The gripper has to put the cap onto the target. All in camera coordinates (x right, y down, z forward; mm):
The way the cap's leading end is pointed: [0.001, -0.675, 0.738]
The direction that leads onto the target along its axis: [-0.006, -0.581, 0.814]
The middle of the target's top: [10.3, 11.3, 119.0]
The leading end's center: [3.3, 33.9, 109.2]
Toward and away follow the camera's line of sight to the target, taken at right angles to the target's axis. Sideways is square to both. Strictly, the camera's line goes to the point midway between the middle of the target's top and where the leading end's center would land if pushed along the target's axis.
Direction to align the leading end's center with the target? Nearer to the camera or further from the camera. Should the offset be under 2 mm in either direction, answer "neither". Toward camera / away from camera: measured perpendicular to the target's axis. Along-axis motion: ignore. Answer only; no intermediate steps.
Nearer
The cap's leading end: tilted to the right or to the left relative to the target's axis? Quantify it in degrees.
1 degree right
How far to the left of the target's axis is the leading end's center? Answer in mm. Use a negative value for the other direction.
+8.1
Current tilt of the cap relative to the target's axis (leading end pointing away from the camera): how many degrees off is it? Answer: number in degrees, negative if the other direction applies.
-7
